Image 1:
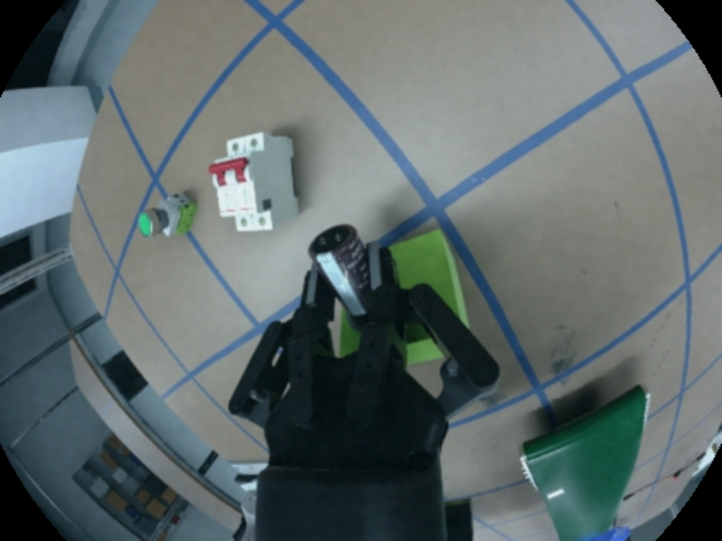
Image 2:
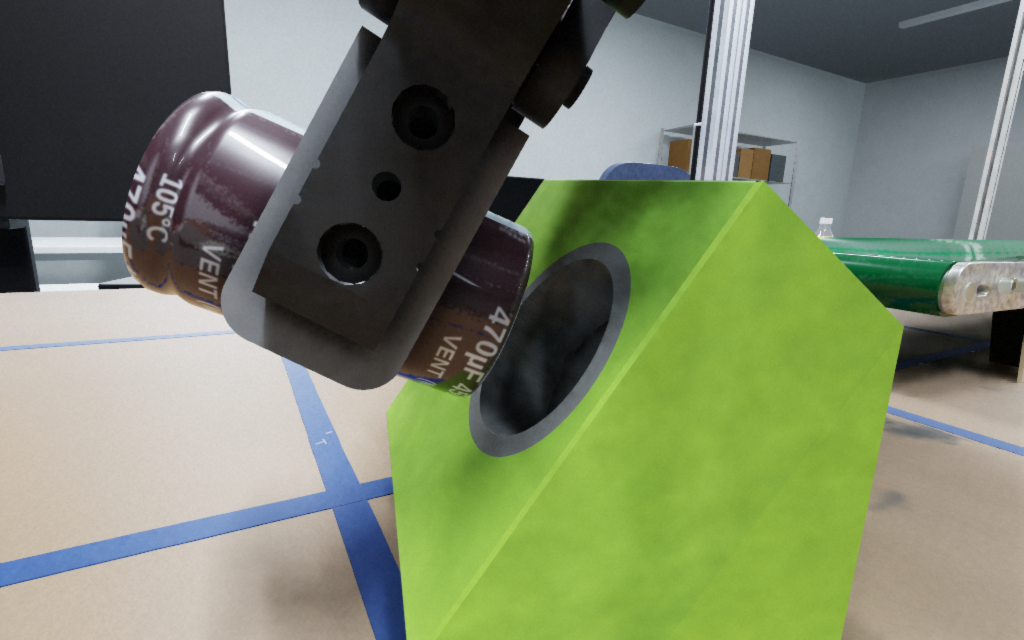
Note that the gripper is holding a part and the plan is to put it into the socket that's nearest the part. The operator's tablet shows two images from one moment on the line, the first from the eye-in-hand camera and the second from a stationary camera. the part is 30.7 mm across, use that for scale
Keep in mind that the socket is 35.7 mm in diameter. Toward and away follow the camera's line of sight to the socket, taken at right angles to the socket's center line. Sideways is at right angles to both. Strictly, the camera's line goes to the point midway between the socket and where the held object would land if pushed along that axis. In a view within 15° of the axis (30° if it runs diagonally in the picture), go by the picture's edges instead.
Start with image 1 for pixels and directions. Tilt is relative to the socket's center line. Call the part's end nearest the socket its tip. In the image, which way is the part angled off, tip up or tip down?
Tip down

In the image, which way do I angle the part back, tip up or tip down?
Tip up
